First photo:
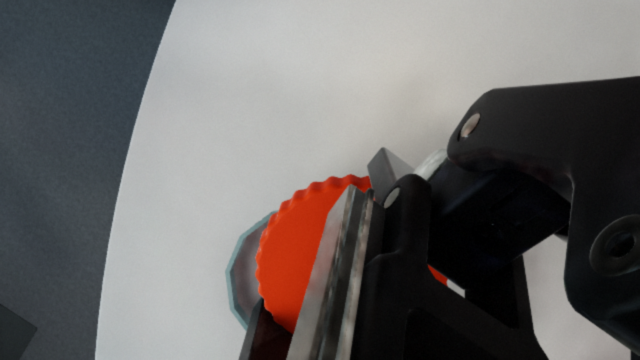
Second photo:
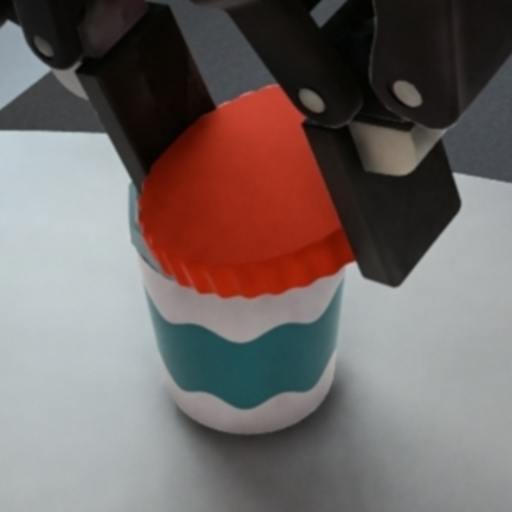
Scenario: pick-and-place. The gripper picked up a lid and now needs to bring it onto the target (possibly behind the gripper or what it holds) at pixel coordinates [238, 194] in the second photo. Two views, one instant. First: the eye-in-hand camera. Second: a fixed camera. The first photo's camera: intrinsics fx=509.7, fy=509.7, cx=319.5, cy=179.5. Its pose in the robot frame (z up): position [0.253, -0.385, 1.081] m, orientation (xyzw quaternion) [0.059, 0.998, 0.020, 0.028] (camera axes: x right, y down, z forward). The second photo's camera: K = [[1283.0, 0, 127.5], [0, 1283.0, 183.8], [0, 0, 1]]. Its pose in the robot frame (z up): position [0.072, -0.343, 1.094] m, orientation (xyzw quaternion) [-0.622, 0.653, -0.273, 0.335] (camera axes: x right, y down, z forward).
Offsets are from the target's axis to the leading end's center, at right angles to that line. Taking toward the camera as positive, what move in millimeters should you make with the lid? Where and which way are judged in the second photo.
-16.4 mm
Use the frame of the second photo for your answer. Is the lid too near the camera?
Yes
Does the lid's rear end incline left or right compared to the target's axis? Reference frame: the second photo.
Left
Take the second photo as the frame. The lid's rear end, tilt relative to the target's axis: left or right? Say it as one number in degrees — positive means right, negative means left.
-16.7
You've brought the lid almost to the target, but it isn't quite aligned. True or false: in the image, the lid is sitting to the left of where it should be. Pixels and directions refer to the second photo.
False
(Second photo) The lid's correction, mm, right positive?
-8.0 mm
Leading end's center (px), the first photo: (351, 261)
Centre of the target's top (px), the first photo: (299, 282)
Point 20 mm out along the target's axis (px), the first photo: (292, 301)
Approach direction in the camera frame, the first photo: [0.05, -0.04, 1.00]
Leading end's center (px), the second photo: (280, 197)
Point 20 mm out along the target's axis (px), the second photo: (233, 114)
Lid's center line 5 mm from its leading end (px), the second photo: (271, 178)
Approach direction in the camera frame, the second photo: [0.10, 0.77, 0.63]
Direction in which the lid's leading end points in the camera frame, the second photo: [0.38, 0.73, 0.57]
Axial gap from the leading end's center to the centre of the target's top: 12.3 mm
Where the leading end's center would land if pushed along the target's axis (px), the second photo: (281, 247)
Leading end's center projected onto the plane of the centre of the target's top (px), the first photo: (351, 253)
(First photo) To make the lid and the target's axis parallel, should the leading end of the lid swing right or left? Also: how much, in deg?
1.0 degrees right
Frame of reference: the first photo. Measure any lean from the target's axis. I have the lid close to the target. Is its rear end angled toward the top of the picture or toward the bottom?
Bottom
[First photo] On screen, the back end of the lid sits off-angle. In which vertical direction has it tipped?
Down
